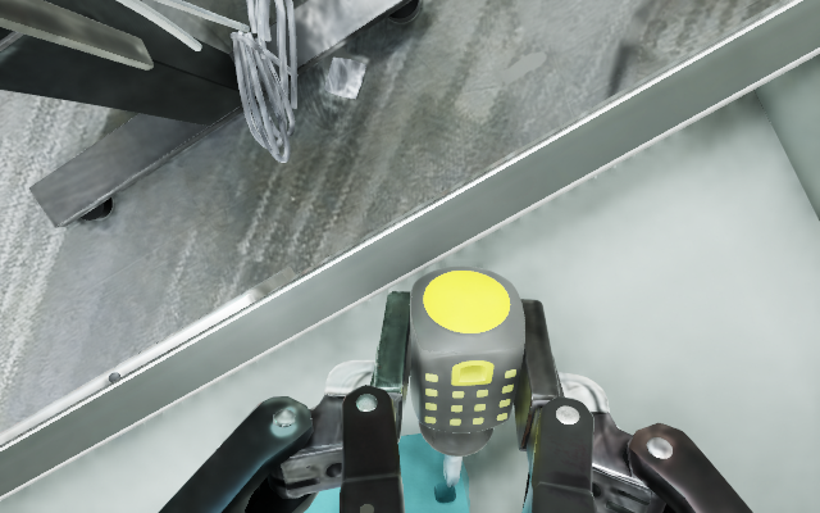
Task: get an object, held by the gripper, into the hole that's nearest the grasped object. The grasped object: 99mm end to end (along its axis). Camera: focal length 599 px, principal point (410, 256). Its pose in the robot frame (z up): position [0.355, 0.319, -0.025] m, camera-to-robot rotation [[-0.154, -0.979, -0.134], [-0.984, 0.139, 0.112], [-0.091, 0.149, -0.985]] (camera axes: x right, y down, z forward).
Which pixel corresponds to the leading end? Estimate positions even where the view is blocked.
(450, 484)
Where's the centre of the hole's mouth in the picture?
(445, 492)
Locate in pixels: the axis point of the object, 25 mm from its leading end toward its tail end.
(453, 448)
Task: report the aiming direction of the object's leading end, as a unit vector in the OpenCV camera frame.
[0.00, 0.73, 0.68]
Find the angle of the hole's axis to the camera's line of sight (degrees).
27 degrees
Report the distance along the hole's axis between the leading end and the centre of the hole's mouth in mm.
2 mm
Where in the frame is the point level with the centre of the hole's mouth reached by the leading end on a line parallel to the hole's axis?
(450, 486)
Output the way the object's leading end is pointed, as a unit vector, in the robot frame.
[-0.81, 0.17, -0.56]
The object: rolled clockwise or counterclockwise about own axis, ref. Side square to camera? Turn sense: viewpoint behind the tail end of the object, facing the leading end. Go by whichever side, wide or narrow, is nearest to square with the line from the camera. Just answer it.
Counterclockwise
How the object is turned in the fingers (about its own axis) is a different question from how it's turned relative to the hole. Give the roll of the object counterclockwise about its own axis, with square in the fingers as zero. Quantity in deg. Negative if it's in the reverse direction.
17
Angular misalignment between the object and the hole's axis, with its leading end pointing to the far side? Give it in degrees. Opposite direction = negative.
1
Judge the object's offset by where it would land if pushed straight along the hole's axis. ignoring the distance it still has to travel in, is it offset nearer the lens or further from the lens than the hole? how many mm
further from the lens, 2 mm
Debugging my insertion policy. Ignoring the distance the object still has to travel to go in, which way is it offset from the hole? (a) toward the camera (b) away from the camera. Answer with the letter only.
b
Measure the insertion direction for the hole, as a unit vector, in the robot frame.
[-0.83, 0.12, -0.55]
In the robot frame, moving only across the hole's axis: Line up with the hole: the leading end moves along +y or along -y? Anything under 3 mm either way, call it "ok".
ok
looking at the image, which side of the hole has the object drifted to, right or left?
right
